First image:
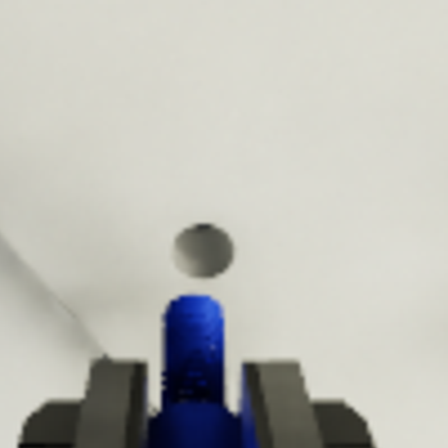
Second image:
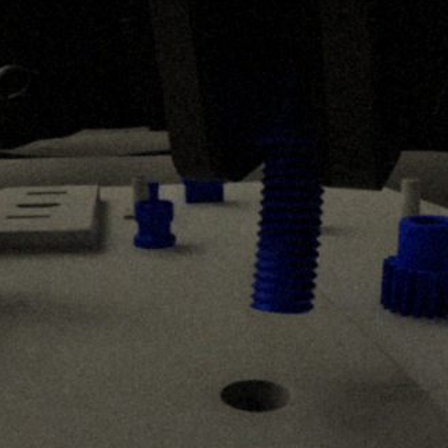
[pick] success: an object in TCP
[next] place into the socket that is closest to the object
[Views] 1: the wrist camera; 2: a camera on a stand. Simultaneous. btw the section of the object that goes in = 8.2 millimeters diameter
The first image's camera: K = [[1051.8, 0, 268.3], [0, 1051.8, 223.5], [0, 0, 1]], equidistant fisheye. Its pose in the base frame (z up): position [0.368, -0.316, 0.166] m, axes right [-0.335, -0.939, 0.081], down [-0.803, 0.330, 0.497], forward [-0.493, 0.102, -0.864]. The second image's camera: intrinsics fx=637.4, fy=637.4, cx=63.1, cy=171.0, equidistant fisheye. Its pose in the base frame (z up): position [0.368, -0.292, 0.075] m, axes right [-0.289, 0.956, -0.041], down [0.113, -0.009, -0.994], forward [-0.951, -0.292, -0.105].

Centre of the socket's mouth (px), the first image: (202, 252)
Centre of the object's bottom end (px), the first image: (193, 314)
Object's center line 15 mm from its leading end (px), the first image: (194, 399)
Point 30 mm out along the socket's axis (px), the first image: (209, 384)
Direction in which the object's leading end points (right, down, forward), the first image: [-0.06, -0.65, 0.76]
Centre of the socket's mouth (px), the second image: (256, 394)
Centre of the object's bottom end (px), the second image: (281, 308)
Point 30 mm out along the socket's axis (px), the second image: (262, 156)
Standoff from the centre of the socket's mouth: 10.8 mm
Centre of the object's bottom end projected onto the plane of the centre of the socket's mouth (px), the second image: (276, 386)
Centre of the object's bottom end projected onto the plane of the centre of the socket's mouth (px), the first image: (191, 271)
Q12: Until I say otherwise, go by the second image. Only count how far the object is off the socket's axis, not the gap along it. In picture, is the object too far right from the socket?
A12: Yes
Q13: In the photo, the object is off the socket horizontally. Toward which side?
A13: The right side
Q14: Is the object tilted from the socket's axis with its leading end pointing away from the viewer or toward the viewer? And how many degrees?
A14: 9.7 degrees toward
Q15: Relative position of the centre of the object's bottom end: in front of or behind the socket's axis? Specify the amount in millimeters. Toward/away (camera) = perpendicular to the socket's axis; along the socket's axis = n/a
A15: 2.5 mm behind
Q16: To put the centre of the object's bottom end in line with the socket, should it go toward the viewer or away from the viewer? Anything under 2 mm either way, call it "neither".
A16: Toward
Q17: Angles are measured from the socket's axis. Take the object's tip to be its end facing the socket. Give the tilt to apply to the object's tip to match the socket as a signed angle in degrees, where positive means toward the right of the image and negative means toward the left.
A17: +4.3°
